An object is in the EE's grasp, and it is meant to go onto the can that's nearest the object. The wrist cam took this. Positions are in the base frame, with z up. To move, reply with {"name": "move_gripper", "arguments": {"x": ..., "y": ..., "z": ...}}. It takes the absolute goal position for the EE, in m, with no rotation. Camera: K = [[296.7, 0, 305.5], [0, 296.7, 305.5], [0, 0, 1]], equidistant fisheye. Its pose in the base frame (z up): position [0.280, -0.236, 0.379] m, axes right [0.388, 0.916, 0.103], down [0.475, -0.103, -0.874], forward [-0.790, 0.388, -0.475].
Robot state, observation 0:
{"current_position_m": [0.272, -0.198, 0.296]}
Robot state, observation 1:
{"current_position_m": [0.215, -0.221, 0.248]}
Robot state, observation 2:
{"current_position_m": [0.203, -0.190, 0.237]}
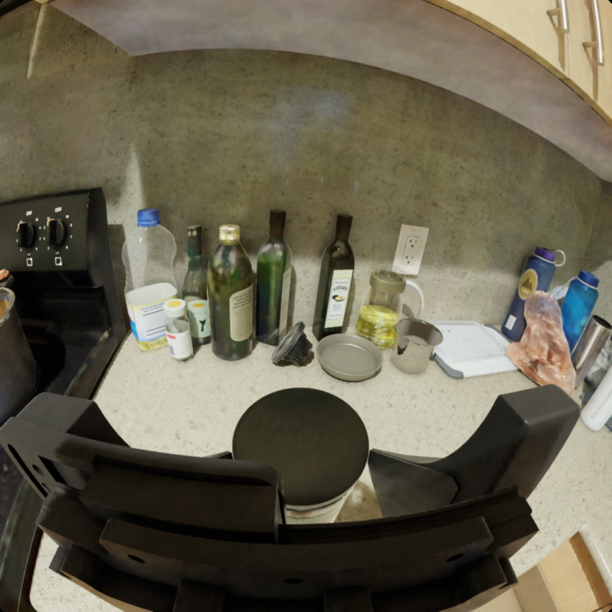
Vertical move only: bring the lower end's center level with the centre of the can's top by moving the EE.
{"name": "move_gripper", "arguments": {"x": 0.203, "y": -0.190, "z": 0.229}}
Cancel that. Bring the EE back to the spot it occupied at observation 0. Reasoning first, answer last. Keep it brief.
Now at [0.203, -0.190, 0.237]
Move by [0.069, -0.008, 0.059]
x: 0.203 + 0.069 = 0.272
y: -0.190 - 0.008 = -0.198
z: 0.237 + 0.059 = 0.296
So: {"name": "move_gripper", "arguments": {"x": 0.272, "y": -0.198, "z": 0.296}}
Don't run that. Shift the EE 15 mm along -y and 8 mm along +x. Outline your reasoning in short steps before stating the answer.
Now at [0.203, -0.190, 0.237]
Move by [0.008, -0.015, 0.000]
x: 0.203 + 0.008 = 0.211
y: -0.190 - 0.015 = -0.205
z: 0.237 + 0.000 = 0.237
So: {"name": "move_gripper", "arguments": {"x": 0.211, "y": -0.205, "z": 0.237}}
